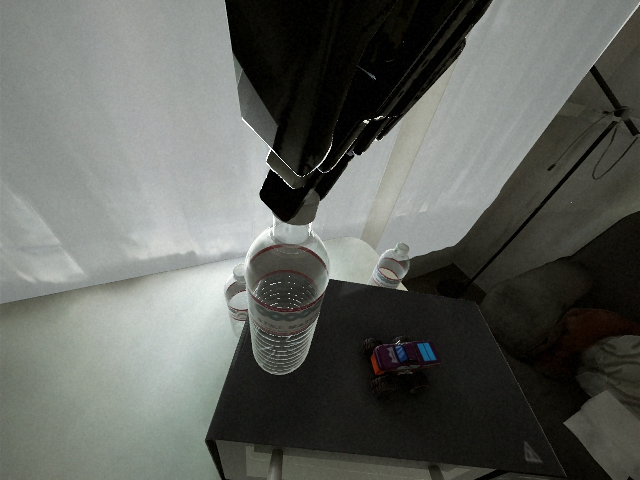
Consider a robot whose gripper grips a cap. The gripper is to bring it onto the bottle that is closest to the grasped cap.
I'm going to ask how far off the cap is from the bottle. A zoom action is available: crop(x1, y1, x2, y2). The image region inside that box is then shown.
crop(240, 180, 340, 280)
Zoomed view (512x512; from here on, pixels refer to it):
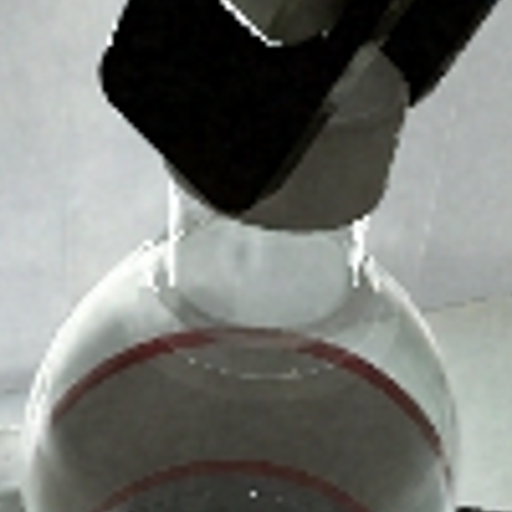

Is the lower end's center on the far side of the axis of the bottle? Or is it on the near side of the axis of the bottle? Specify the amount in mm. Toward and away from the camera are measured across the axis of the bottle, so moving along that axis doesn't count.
Far side, 0.9 mm

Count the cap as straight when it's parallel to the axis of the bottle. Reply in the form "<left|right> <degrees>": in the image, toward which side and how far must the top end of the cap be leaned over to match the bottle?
left 6

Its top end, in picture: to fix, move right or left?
left

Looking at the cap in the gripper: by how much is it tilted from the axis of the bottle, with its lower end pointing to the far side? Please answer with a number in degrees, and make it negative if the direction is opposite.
-1

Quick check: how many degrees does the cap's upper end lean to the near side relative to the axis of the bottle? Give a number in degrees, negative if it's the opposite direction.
-1
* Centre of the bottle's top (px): (264, 262)
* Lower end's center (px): (274, 158)
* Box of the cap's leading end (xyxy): [157, 93, 385, 233]
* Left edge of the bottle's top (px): (150, 250)
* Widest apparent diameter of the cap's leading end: 233 px
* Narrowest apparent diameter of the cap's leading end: 131 px
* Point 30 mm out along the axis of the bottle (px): (285, 56)
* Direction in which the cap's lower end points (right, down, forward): [-0.26, 0.72, 0.64]
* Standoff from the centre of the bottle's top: 15.6 mm
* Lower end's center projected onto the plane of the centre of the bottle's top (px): (264, 258)
